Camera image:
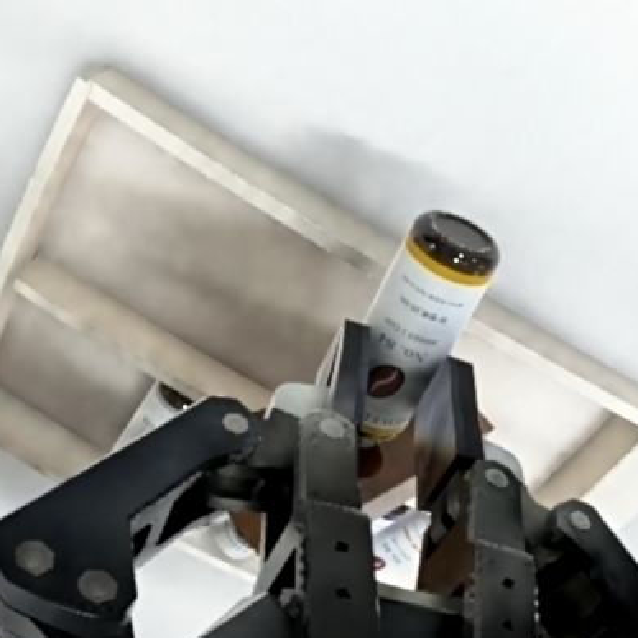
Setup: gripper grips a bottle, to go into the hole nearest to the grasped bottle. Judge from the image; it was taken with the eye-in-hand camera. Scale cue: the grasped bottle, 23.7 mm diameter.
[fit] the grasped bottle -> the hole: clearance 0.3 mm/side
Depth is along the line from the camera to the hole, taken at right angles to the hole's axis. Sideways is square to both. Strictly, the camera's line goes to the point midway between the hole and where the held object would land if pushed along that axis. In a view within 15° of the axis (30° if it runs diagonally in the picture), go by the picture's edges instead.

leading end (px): (356, 426)
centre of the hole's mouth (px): (348, 444)
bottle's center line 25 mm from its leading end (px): (390, 365)
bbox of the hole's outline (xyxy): [313, 413, 382, 477]
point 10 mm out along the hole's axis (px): (367, 424)
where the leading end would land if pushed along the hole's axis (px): (340, 443)
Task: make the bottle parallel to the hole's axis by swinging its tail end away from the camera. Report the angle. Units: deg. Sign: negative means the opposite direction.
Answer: 6
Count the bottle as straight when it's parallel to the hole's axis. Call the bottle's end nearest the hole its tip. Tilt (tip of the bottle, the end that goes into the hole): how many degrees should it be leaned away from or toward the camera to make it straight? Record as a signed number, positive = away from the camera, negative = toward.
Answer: -6°
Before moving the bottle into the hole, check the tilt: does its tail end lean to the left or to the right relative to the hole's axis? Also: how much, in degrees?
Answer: 10° left
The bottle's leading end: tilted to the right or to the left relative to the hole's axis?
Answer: right
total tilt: 12°
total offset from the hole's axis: 2.8 mm
